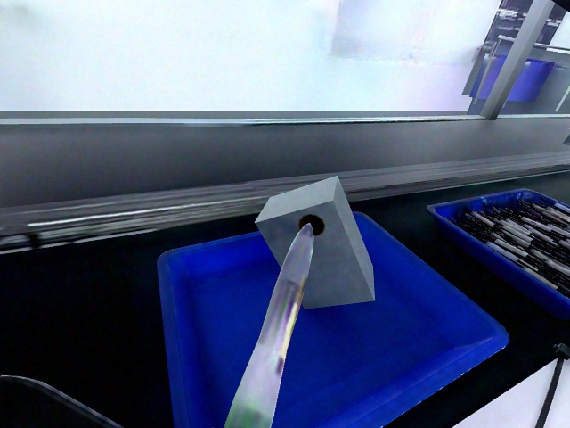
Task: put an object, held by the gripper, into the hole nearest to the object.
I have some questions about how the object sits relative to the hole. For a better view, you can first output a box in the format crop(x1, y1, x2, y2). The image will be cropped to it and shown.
crop(270, 180, 370, 280)
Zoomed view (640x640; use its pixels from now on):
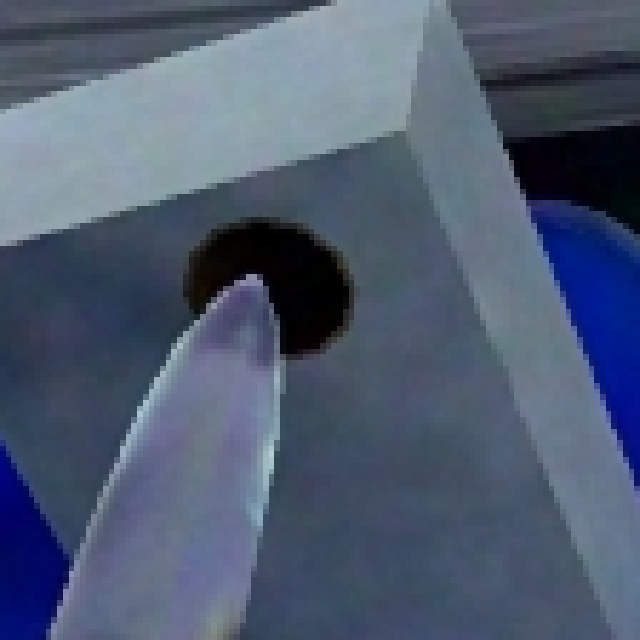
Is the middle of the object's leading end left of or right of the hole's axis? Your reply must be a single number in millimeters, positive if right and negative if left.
-1.9
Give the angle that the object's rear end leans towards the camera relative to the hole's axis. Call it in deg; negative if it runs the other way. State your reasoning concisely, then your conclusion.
If it were straight, the object would be seen about 35° from end-on
It's seen about 33° from end-on
Its rear end leans 35 - 33 = 2° closer to the camera, so its leading end points farther from the camera
Answer: 2
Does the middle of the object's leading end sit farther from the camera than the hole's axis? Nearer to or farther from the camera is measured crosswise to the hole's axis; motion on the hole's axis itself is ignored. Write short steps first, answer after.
Leading end at (253, 283), hole at (269, 291)
Gap along the axis ≈ 3.1 mm
Pushed straight in, it lands at (257, 267)
Its miss has a component of 20.5 px closer to the camera
Scale that way ≈ 7.81 px/mm
Offset = 20.5 / 7.81 = 2.6 mm
Answer: No
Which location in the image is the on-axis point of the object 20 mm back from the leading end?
(219, 395)
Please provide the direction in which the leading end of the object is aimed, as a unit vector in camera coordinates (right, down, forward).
[0.24, -0.49, 0.84]
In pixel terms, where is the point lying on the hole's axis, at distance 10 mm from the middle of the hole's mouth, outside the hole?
(254, 346)
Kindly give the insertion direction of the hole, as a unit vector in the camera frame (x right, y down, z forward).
[0.24, -0.51, 0.83]
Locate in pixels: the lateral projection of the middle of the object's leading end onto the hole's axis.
(264, 308)
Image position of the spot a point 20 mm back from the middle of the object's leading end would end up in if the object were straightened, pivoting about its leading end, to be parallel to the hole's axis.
(219, 399)
